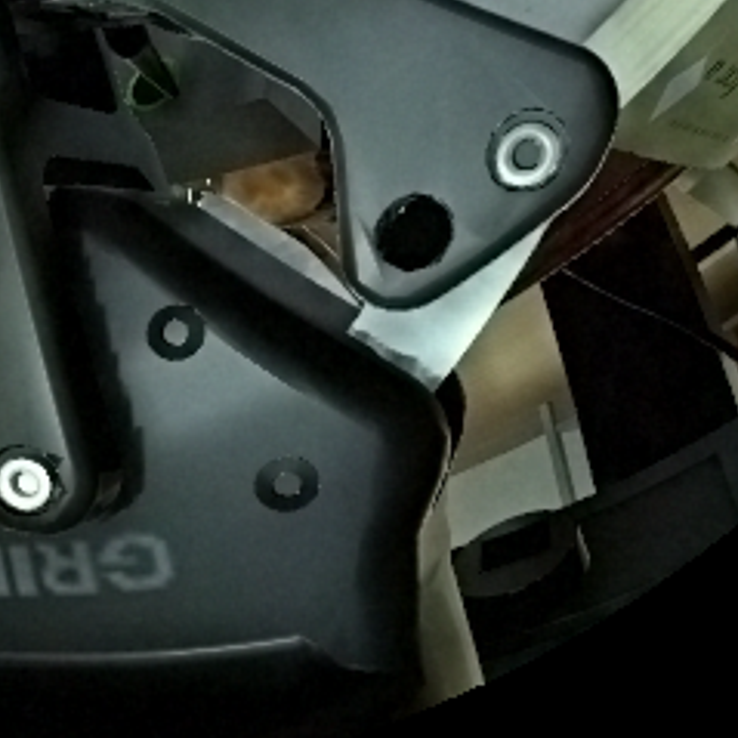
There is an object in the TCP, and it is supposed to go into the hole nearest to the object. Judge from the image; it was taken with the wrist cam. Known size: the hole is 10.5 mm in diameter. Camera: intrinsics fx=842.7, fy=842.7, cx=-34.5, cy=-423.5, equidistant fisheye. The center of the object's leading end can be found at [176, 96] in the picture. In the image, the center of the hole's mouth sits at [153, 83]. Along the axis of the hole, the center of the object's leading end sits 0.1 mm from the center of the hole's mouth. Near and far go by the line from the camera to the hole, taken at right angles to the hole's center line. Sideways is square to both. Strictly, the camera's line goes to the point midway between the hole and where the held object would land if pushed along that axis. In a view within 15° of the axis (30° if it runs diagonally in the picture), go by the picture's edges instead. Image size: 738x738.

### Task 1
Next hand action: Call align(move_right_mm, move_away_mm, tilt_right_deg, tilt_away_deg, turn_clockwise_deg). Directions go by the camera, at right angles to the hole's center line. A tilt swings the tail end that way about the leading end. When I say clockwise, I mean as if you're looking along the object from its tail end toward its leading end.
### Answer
align(-1.2, 7.9, -6, -3, 0)
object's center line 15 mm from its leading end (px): [138, 50]
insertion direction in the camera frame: [0.64, 0.75, 0.13]
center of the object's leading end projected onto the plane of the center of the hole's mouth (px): [177, 96]
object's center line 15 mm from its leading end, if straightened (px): [133, 58]
